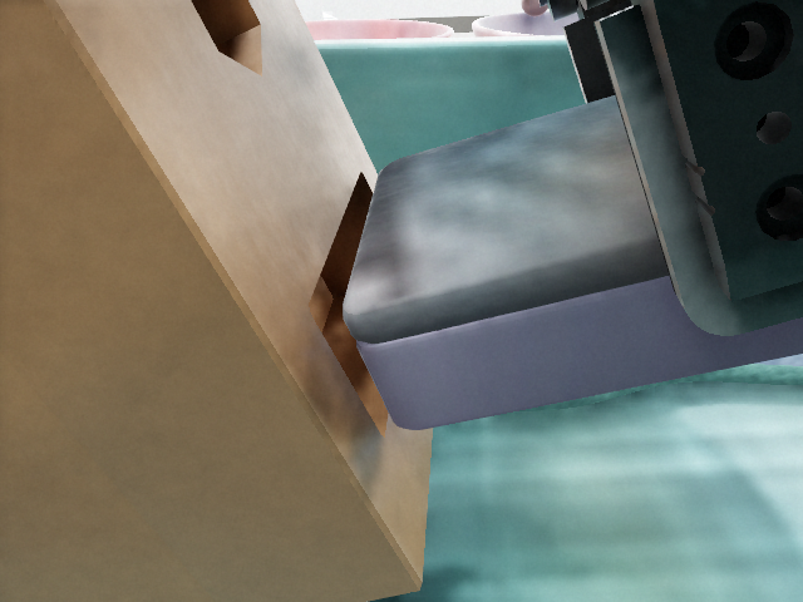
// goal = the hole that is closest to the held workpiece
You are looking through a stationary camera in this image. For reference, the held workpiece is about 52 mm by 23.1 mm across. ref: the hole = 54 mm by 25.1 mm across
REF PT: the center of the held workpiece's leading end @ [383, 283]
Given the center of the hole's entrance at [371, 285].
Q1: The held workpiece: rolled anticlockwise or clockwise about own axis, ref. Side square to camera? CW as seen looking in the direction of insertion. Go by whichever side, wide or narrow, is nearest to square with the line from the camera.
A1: Anticlockwise
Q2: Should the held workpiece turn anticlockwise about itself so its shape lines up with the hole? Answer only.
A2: No
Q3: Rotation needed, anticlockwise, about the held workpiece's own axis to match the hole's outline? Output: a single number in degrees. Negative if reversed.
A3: -3
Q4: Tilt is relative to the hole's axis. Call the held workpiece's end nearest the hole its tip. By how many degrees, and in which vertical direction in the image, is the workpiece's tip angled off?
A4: 5° up
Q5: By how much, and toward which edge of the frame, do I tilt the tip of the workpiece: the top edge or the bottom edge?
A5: 5° toward the bottom edge
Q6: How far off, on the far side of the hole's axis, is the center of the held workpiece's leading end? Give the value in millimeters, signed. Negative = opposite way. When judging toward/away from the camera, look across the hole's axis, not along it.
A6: -1.7
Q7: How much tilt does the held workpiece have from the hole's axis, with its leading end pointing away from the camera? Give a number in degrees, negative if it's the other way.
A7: -1
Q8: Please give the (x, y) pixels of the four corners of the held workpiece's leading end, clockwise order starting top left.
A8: [376, 166], [414, 262], [391, 433], [334, 315]
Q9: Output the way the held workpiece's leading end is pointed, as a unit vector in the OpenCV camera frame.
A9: [-0.94, 0.23, 0.25]
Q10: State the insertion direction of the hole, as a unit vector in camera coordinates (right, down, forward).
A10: [-0.91, 0.31, 0.28]
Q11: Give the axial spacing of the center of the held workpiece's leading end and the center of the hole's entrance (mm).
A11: 2.8 mm
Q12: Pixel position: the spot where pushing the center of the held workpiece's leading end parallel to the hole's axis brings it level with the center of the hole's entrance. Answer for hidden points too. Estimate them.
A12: [369, 288]
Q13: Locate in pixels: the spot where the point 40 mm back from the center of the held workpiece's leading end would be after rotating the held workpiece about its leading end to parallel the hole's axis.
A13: [612, 203]
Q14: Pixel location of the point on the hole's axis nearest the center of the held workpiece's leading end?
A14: [385, 280]
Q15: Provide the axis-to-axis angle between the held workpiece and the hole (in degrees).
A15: 5°
